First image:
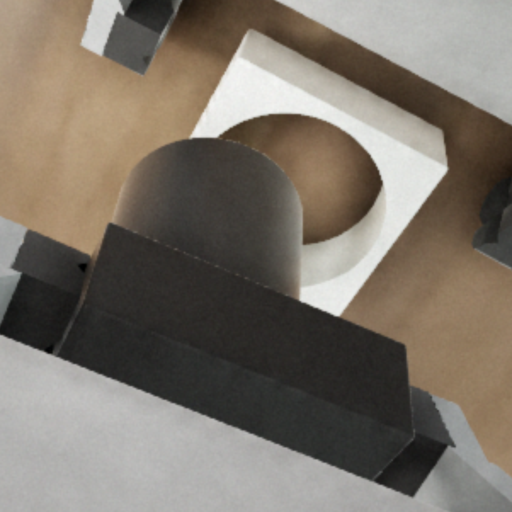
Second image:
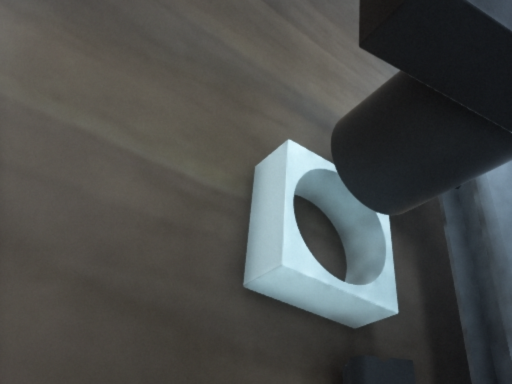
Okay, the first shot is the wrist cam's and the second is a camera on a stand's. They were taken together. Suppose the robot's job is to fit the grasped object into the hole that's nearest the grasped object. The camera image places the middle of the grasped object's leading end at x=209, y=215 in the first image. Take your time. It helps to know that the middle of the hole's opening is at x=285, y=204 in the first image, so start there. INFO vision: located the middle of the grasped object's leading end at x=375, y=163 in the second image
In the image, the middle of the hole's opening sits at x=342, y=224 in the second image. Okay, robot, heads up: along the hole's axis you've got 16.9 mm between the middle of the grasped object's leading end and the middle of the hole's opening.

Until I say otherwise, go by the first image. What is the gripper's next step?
Tilt the grasped object's tail end 4.7° left and 7.2° toward the camera, pivoting on its leading end. Move the grasped object 14.3 mm right and 2.5 mm away from the camera. Then push it straight in.
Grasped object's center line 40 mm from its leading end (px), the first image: x=186, y=359
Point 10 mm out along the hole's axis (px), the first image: x=281, y=227
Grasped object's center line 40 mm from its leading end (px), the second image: x=482, y=95
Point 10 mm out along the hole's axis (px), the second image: x=364, y=211
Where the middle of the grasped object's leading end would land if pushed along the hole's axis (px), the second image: x=338, y=186
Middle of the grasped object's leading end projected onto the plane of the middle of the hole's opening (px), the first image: x=221, y=178
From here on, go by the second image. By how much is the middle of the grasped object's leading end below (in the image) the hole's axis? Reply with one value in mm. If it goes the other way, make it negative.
-11.3
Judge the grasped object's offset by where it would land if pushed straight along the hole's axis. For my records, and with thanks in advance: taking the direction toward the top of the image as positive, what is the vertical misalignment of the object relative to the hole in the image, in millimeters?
+11.3 mm
